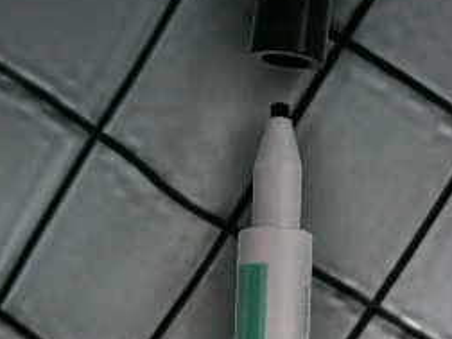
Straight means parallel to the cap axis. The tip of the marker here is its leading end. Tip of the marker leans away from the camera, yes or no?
Yes
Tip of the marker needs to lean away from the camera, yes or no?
No
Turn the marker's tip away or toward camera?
toward
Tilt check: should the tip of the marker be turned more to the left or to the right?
right
